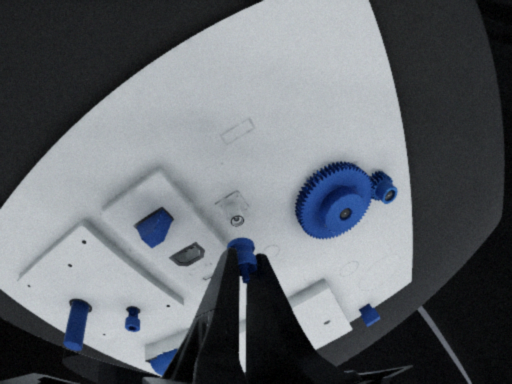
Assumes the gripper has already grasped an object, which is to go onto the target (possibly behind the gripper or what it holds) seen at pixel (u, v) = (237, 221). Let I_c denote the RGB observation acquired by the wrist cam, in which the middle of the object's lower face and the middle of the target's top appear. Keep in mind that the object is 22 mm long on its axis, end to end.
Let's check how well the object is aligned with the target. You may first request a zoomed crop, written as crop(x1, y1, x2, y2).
crop(170, 190, 270, 290)
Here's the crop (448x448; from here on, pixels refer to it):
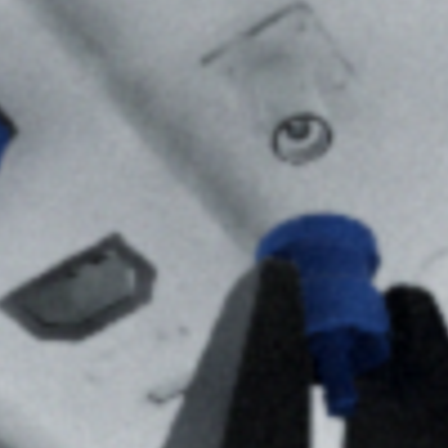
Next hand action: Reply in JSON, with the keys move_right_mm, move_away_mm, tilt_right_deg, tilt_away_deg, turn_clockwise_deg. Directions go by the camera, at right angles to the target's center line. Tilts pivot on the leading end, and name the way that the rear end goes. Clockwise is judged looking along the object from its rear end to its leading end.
{"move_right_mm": 2.7, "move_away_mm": 2.0, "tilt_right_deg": 6, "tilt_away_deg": -8, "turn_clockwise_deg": 0}
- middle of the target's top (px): [302, 141]
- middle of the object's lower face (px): [315, 250]
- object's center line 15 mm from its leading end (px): [333, 354]
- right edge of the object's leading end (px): [375, 236]
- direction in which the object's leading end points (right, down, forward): [-0.17, -0.64, 0.75]
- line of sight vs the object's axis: 52°
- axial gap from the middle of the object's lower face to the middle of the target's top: 22.8 mm
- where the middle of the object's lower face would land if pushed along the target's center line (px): [279, 136]
